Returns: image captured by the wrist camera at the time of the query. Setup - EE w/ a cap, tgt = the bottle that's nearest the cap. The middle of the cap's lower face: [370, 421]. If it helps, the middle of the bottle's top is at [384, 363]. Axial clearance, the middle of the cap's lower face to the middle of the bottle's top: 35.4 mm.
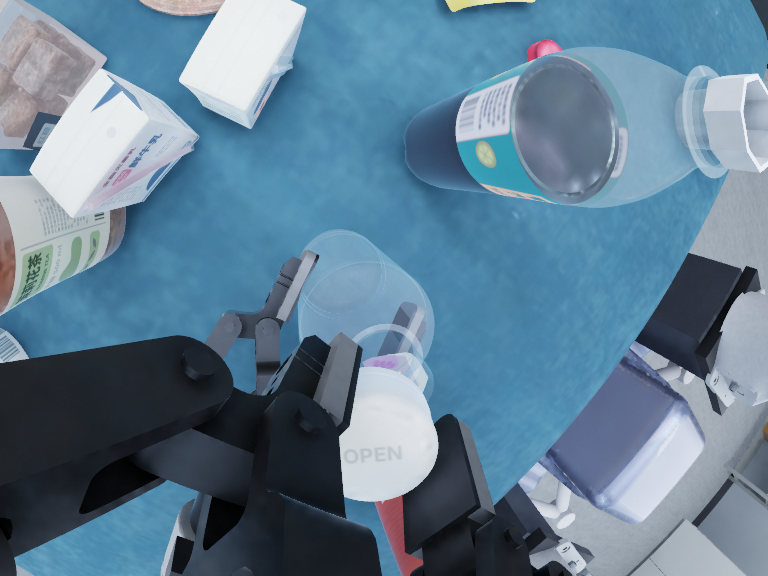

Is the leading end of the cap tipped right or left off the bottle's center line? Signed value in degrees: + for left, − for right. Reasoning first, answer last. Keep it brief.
Leading end at [370, 421]
10 mm back along its center line: [371, 439]
If it were straight, that would be at [377, 442]
The difference has a component of 4.2 px left
At about 3.87 px/mm, that's 4.2 / 3.87 = 1.1 mm
Its rear end leans asin(1.1 / 10) = 6° that way, so its leading end points right
So: -6

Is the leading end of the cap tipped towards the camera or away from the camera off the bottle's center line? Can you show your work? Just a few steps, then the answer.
Leading end at [370, 421]
10 mm back along its center line: [371, 439]
If it were straight, that would be at [377, 442]
The difference has a component of 4.4 px towards the camera
At about 2.94 px/mm, that's 4.4 / 2.94 = 1.5 mm
Its rear end leans asin(1.5 / 10) = 9° that way, so its leading end points away from the camera
So: away

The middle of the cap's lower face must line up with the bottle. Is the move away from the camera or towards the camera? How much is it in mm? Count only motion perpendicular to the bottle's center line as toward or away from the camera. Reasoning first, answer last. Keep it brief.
Leading end at [370, 421], bottle at [384, 363]
Gap along the axis ≈ 35.4 mm
Pushed straight on, it lands at [351, 364]
Its miss has a component of 11.6 px towards the camera
Scale that way ≈ 2.42 px/mm
Offset = 11.6 / 2.42 = 4.8 mm
So: away, 4.8 mm

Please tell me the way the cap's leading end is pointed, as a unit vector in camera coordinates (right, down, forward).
[-0.07, -0.17, 0.98]

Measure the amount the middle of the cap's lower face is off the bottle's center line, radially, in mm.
12.0 mm
